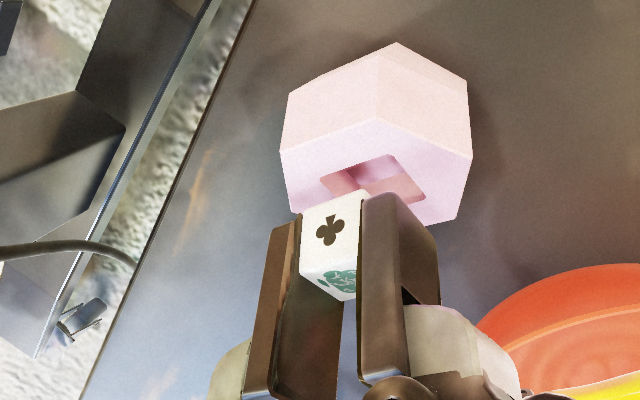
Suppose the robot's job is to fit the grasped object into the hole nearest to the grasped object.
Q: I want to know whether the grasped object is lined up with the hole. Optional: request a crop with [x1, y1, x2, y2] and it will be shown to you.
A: [220, 40, 490, 310]
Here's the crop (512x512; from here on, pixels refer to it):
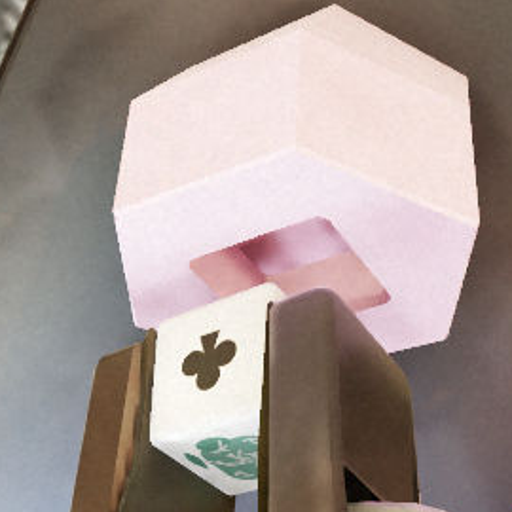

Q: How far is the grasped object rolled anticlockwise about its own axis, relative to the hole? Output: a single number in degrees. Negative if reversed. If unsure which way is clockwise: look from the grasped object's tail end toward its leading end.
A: 2

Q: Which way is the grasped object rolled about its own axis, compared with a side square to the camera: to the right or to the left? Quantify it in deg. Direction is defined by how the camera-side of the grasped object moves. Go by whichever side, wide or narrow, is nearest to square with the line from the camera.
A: left, 33 degrees

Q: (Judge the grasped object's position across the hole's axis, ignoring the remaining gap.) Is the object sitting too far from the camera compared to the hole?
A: Yes

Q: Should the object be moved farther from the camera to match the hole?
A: No

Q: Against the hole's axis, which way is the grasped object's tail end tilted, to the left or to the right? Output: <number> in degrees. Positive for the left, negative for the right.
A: -2

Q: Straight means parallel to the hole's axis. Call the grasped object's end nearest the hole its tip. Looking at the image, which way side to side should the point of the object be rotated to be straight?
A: Right

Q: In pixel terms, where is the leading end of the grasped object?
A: [250, 332]

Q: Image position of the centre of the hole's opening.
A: [290, 281]

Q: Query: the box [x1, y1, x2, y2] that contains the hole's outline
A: [181, 214, 396, 338]

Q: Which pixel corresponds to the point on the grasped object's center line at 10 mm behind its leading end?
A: [248, 409]

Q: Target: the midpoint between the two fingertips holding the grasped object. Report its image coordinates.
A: [254, 366]

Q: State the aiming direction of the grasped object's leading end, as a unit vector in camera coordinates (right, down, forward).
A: [0.06, -0.82, 0.56]

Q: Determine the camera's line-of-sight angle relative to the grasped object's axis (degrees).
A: 57 degrees

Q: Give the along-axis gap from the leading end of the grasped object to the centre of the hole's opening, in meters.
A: 0.0062 m

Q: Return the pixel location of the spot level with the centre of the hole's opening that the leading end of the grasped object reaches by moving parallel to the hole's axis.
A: [253, 288]
